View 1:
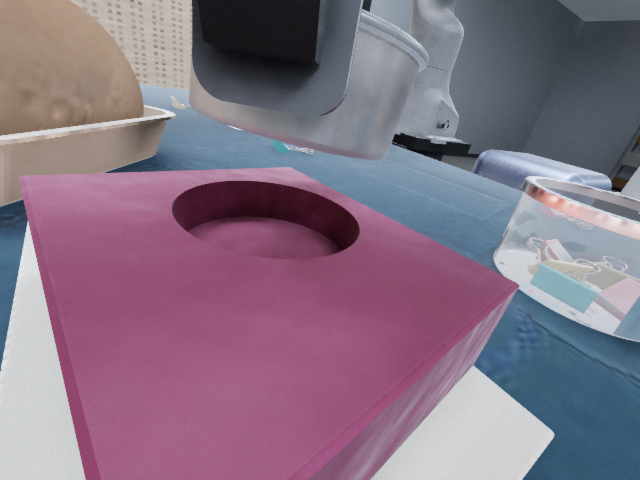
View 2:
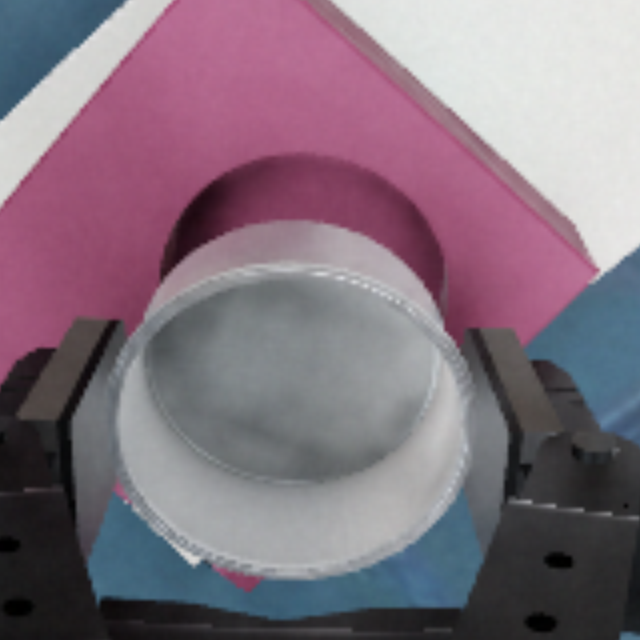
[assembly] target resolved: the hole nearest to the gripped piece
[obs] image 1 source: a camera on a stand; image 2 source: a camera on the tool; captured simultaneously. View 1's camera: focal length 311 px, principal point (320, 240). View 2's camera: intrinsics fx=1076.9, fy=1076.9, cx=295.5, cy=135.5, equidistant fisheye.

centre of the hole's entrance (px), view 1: (271, 211)
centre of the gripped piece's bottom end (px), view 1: (292, 132)
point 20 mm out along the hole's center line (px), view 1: (281, 136)
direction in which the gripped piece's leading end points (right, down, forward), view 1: [-0.26, 0.89, 0.38]
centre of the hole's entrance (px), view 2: (302, 294)
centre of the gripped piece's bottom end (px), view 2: (292, 361)
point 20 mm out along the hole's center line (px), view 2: (292, 342)
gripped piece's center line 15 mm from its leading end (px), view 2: (291, 412)
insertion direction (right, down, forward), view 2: [0.08, -0.22, 0.97]
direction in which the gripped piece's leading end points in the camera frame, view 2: [0.01, -0.28, 0.96]
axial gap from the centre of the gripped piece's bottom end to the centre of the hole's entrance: 21.5 mm
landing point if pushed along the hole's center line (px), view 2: (302, 308)
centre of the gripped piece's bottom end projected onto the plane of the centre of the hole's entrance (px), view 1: (280, 213)
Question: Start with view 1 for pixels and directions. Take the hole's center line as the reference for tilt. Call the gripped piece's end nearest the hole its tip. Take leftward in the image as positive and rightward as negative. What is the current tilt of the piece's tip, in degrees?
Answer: 4.3°
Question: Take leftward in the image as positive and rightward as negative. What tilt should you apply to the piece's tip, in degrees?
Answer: -4.3°
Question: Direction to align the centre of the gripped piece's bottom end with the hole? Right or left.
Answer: left
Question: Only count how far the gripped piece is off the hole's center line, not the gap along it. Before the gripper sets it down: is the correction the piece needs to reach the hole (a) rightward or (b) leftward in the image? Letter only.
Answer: b
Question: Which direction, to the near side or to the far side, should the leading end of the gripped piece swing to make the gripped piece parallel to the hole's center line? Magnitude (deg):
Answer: 3.3 degrees to the far side
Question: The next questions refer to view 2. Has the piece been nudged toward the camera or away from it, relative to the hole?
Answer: Away from it
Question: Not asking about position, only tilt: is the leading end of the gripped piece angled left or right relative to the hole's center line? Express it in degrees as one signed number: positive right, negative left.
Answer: -4.6
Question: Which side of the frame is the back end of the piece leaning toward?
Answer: Right
